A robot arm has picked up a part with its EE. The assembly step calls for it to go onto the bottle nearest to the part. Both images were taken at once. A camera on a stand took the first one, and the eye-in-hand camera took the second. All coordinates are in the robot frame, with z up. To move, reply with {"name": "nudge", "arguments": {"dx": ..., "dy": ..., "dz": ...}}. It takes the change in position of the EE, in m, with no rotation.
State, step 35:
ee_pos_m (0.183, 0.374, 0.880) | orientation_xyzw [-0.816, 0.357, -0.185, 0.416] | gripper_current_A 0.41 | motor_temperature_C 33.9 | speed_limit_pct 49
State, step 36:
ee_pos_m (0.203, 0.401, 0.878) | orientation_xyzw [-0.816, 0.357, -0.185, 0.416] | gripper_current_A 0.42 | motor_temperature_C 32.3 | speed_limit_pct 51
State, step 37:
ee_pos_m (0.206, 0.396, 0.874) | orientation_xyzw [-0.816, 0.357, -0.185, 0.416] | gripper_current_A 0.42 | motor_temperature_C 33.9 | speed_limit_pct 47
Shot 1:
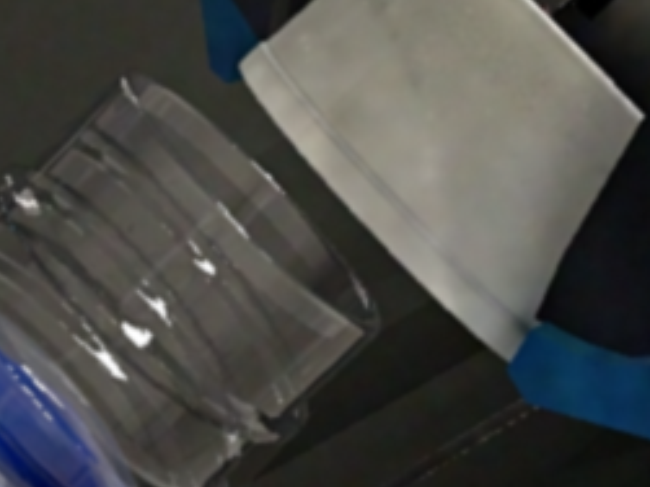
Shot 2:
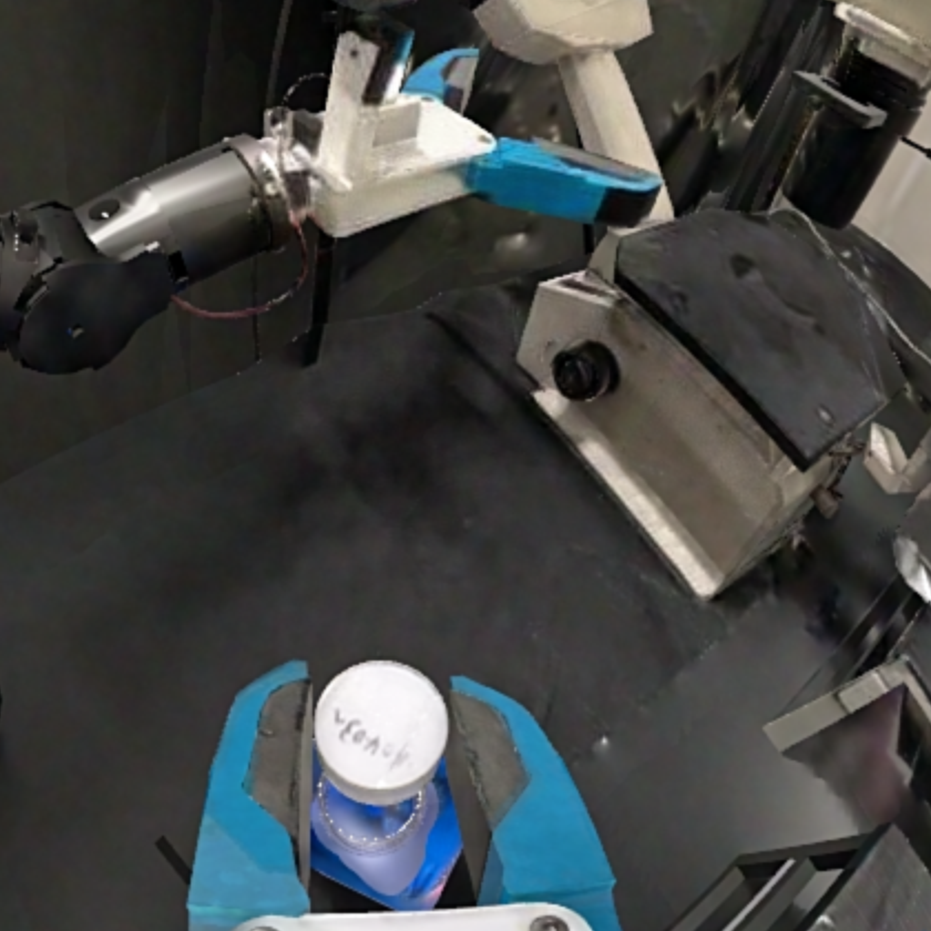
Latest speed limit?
47%
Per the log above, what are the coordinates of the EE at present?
(0.206, 0.396, 0.874)
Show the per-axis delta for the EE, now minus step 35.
(0.023, 0.022, -0.006)
